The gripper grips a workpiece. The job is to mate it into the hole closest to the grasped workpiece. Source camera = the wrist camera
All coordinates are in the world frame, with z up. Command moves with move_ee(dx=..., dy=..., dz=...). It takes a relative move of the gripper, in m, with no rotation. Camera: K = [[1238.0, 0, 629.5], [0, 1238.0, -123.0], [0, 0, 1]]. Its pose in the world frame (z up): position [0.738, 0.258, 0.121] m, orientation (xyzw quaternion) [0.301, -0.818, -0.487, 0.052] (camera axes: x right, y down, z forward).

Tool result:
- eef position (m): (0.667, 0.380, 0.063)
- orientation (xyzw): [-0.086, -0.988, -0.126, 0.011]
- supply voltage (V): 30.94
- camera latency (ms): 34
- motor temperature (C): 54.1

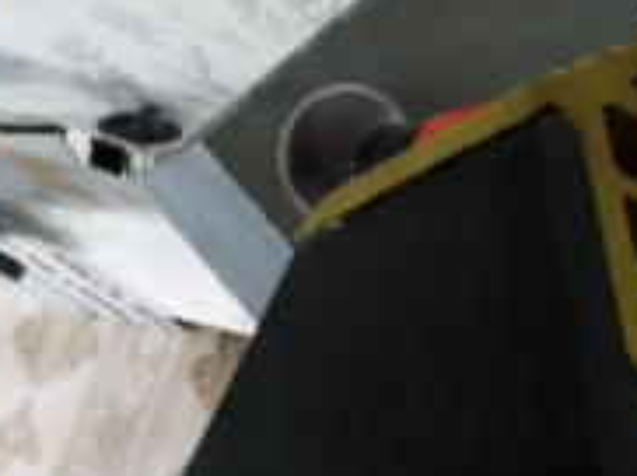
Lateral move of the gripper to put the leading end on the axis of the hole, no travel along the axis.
move_ee(dx=0.005, dy=0.000, dz=-0.003)
